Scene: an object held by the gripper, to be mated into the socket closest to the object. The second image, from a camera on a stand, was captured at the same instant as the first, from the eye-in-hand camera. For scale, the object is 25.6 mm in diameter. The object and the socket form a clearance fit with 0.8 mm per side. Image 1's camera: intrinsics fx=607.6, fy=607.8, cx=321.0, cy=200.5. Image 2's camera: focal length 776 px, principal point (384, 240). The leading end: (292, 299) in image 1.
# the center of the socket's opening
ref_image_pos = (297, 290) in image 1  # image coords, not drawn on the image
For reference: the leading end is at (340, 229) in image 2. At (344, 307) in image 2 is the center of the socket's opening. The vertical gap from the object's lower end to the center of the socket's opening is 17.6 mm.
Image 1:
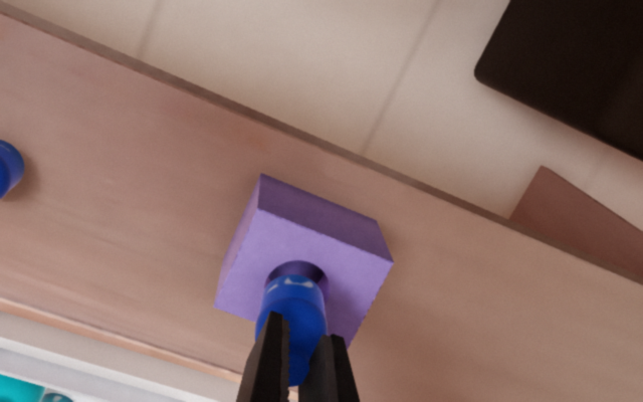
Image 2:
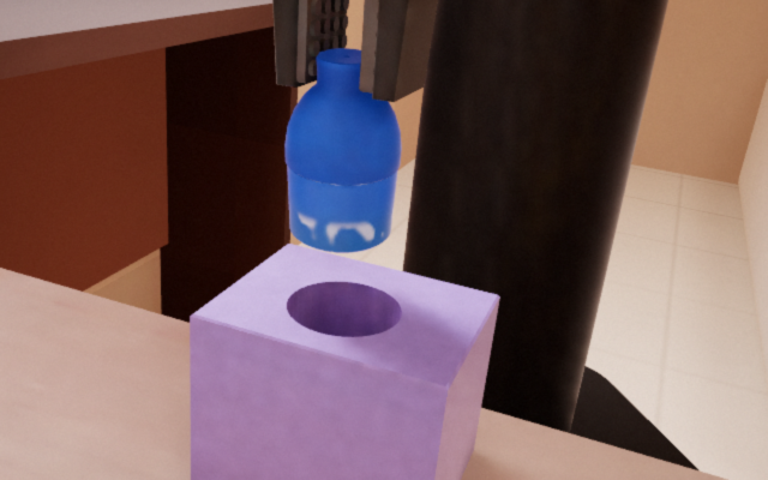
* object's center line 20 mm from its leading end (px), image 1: (291, 331)
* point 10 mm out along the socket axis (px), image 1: (297, 302)
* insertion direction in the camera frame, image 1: [-0.06, -0.33, 0.94]
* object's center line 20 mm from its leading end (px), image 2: (343, 149)
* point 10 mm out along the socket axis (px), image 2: (347, 269)
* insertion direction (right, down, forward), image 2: [-0.09, 0.92, 0.39]
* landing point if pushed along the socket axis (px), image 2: (335, 296)
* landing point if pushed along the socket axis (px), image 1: (291, 279)
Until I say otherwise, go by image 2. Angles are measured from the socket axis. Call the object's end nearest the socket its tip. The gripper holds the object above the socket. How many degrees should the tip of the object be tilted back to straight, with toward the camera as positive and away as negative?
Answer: +5°
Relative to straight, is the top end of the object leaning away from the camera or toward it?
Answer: It leans 5 degrees toward the camera.
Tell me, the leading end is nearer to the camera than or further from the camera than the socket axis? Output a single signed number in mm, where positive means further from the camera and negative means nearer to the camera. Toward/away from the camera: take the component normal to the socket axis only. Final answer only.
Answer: +5
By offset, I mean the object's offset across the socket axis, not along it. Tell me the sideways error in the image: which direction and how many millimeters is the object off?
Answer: Left, 2 mm
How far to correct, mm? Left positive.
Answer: -2 mm
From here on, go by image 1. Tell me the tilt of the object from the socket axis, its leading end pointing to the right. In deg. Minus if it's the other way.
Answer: +3
